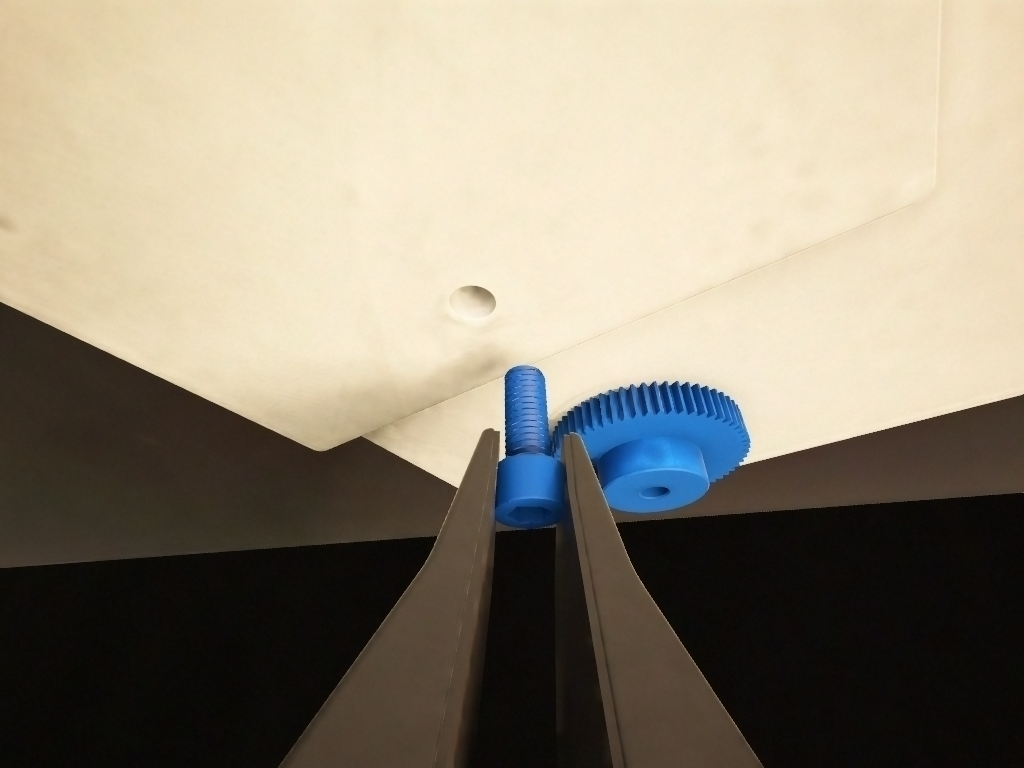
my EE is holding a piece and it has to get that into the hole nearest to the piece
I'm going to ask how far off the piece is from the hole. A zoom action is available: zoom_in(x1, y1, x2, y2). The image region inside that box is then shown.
zoom_in(300, 210, 610, 520)
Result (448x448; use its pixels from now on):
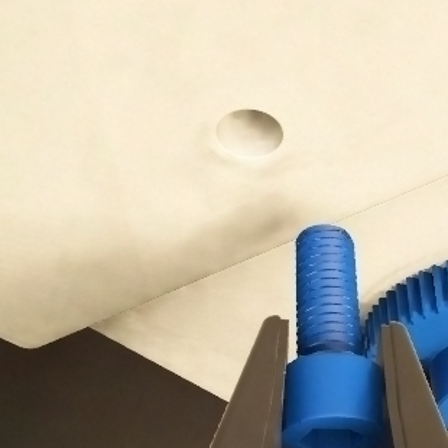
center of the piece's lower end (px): (324, 242)
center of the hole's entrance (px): (249, 135)
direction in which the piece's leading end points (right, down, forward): [-0.02, -0.79, 0.61]
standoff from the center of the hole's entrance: 10.8 mm
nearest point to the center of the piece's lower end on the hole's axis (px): (246, 195)
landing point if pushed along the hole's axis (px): (323, 183)

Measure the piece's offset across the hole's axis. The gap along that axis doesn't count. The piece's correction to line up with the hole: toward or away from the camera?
Toward

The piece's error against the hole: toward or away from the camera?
Away

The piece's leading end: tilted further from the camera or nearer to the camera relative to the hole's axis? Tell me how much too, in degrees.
further, 1°
